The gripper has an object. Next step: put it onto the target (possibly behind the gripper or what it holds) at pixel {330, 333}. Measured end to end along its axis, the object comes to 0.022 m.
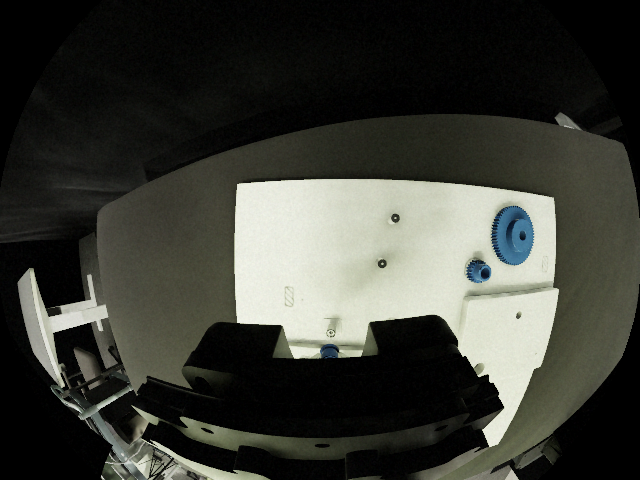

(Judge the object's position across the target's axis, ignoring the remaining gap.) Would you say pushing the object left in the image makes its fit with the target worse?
No
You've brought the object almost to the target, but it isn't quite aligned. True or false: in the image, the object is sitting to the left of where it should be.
False
